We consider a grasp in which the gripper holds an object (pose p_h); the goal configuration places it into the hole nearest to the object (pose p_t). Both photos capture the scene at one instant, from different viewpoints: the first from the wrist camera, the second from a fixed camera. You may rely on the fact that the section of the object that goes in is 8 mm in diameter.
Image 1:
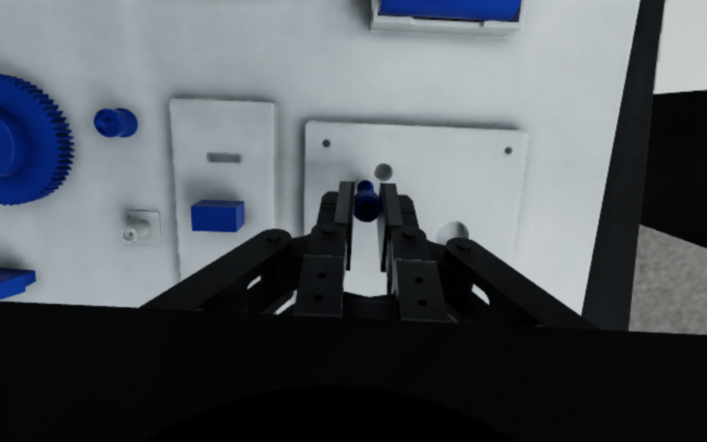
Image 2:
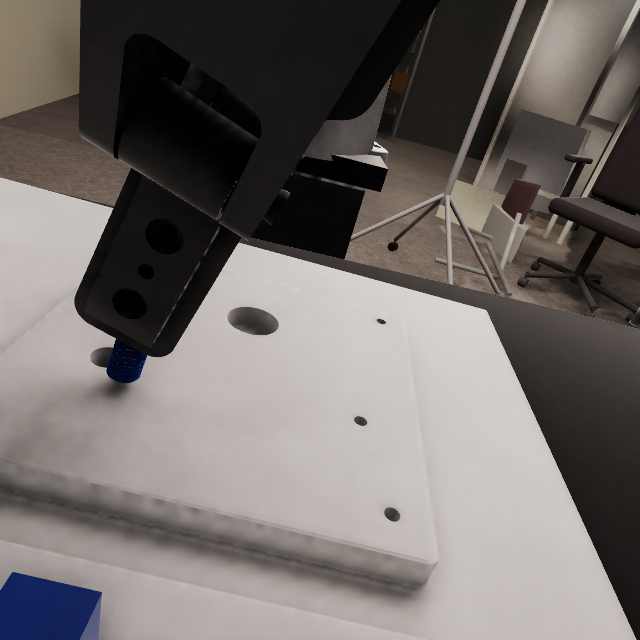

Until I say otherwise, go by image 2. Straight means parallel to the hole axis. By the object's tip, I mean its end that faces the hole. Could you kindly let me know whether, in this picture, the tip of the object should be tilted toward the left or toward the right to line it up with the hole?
The tip should be tilted toward the right.

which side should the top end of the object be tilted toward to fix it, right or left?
left

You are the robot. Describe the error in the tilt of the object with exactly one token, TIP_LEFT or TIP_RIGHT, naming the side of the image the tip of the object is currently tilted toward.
TIP_LEFT

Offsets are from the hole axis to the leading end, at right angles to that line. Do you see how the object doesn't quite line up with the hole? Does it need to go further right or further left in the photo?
It needs to go further left.

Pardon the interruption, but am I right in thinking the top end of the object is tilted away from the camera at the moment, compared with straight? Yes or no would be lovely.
No

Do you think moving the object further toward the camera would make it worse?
Yes

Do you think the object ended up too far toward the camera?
Yes

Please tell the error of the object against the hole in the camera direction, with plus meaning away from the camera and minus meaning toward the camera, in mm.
-11.0 mm
